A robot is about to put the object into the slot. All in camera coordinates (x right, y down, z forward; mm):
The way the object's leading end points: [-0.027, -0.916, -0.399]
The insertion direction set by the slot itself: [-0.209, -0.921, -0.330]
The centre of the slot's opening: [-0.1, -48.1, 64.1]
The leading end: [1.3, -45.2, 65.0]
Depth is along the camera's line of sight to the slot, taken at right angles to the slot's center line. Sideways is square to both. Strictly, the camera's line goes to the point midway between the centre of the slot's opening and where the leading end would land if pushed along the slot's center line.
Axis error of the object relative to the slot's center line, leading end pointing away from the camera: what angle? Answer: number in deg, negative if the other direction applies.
-3
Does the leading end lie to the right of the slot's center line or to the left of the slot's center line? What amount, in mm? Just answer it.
1 mm right
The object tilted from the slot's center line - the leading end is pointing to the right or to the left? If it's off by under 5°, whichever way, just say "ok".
right
